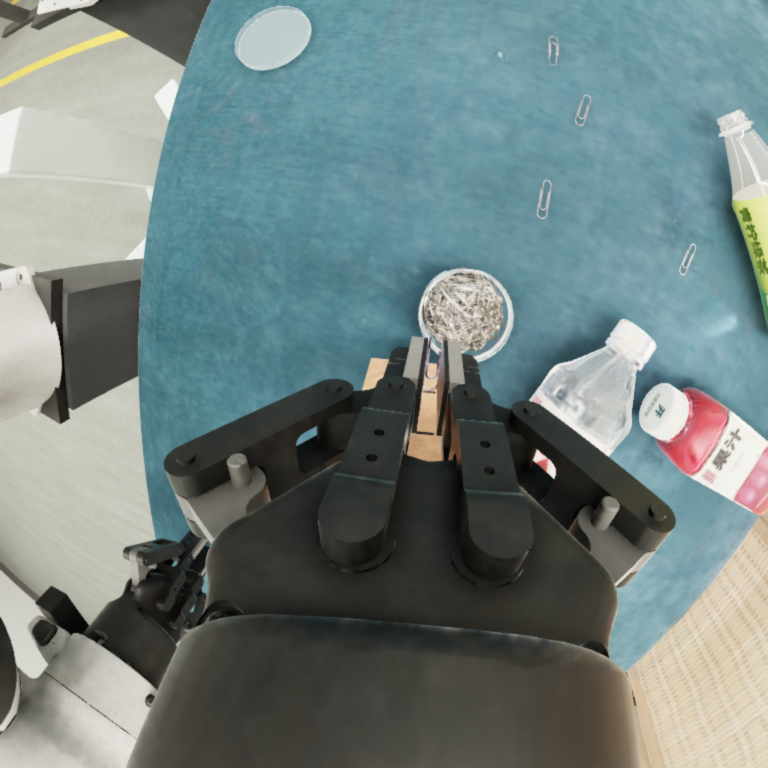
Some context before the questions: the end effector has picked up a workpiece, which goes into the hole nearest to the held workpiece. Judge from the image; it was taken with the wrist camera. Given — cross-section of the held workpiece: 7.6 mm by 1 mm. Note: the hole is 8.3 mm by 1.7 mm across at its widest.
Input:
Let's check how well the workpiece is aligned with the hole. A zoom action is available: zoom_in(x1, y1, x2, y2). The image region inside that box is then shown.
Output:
zoom_in(330, 330, 480, 480)
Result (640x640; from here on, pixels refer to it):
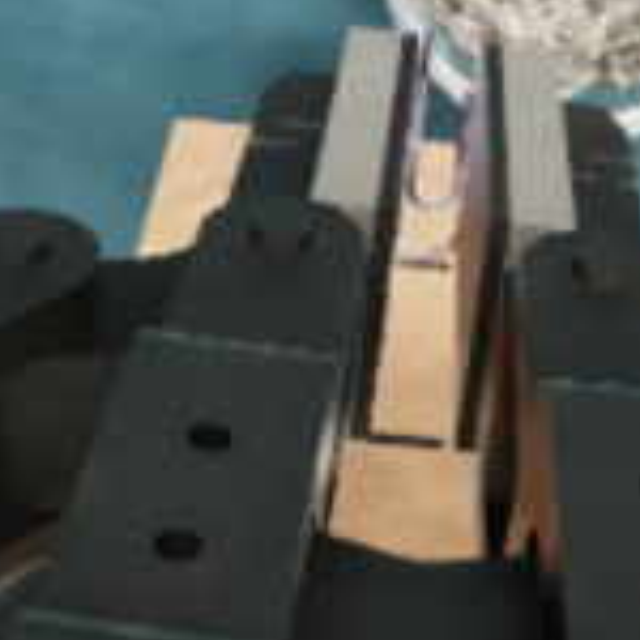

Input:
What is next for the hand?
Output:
It's lined up and straight, so push it straight in.
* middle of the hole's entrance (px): (405, 440)
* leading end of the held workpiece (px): (423, 257)
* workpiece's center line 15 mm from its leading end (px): (439, 137)
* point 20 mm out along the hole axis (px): (422, 304)
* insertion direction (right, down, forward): [-0.02, 0.80, 0.59]
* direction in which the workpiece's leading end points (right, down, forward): [-0.04, 0.80, 0.60]
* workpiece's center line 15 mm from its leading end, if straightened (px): (436, 136)
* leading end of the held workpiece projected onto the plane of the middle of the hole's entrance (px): (401, 439)
